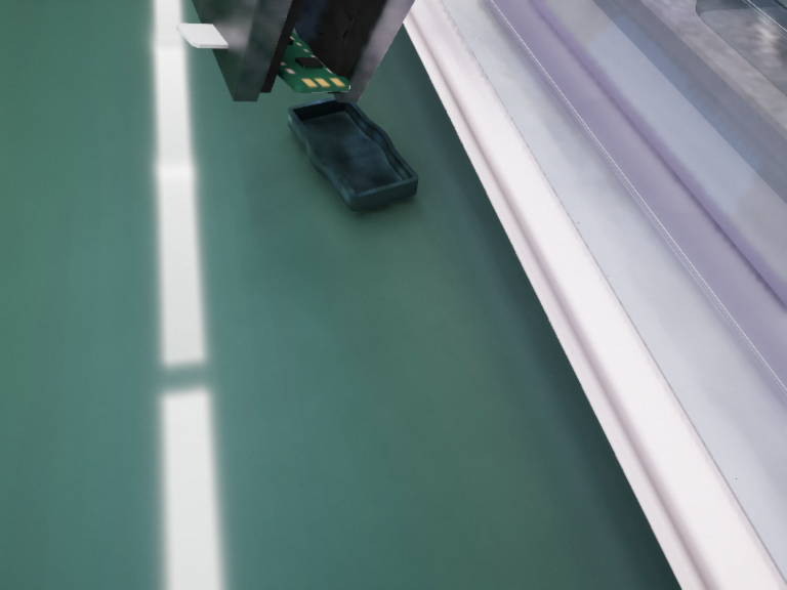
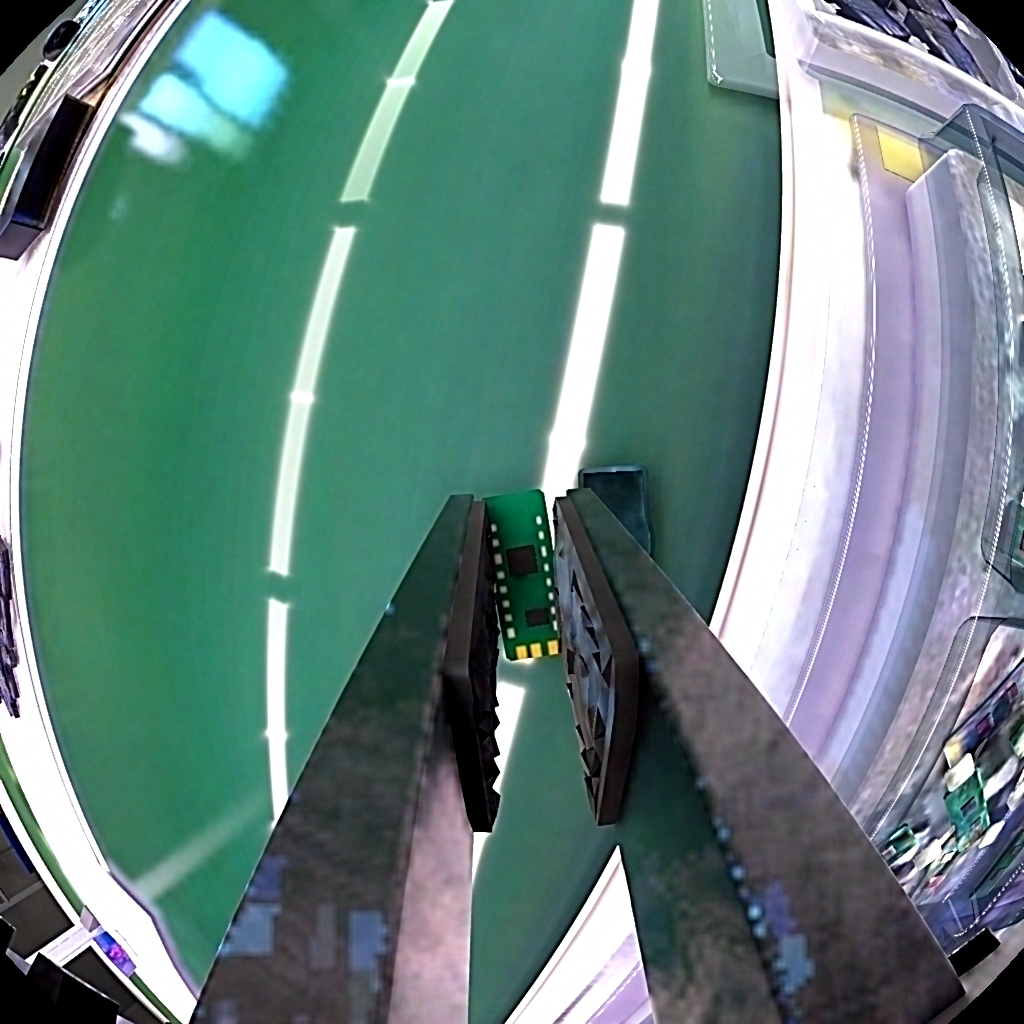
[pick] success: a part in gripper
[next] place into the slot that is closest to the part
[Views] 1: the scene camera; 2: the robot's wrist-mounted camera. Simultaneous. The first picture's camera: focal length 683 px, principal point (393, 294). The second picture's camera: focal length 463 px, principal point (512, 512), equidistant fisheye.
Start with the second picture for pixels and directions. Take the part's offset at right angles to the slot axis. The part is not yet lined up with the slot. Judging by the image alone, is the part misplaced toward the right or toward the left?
Toward the left
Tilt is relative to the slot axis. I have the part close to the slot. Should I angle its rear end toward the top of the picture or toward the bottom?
Bottom
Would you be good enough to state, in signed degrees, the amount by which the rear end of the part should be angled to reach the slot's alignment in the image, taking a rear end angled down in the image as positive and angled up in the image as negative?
+3°
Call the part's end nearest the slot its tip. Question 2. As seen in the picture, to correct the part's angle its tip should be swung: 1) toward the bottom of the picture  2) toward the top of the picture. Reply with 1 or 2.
2
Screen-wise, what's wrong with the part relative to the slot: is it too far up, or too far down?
It's too far down on the screen.
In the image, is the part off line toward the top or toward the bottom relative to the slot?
Toward the bottom
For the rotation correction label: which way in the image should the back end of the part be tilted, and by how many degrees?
Left, 14°
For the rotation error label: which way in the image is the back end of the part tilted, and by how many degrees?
Right, 14°
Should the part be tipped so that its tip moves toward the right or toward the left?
Its tip should move toward the right.
